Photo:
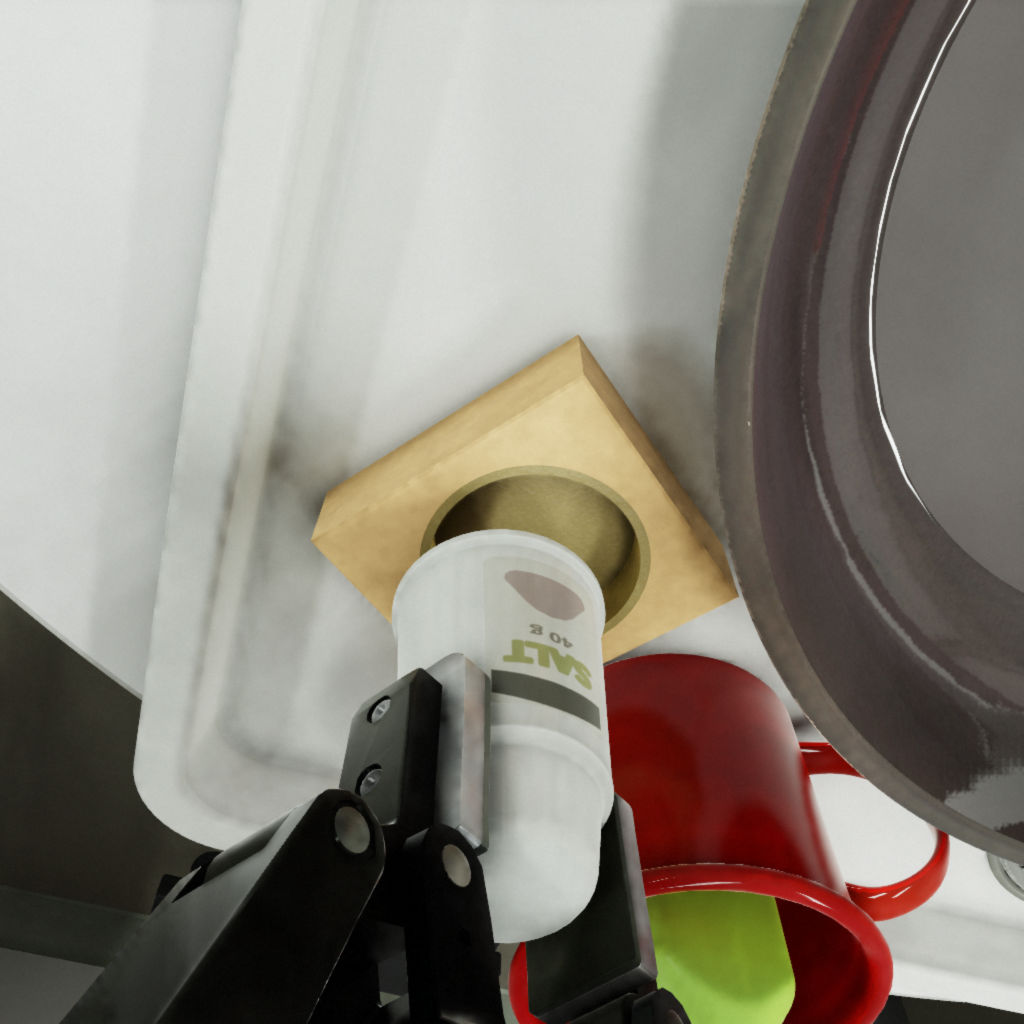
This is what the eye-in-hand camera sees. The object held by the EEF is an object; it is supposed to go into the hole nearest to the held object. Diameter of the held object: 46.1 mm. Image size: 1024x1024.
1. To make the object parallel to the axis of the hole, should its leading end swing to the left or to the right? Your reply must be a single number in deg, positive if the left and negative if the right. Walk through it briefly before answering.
Leading end at [498, 614]
50 mm back along its center line: [505, 800]
If it were straight, that would be at [492, 798]
The difference has a component of 12.8 px to the right
At about 5.79 px/mm, that's 12.8 / 5.79 = 2.2 mm
Its back end leans asin(2.2 / 50) = 3° that way, so its leading end points to the left
Answer: -3

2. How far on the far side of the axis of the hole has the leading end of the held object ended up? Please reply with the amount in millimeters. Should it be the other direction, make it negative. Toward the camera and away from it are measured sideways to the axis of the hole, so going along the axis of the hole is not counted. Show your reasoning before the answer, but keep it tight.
Leading end at [498, 614], hole at [534, 565]
Gap along the axis ≈ 21.4 mm
Pushed straight in, it lands at [500, 557]
Its miss has a component of 7.2 px nearer to the camera
Scale that way ≈ 3.41 px/mm
Offset = 7.2 / 3.41 = 2.1 mm
Answer: -2.1
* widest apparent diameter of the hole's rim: 210 px
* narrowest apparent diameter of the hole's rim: 170 px
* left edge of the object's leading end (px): [392, 616]
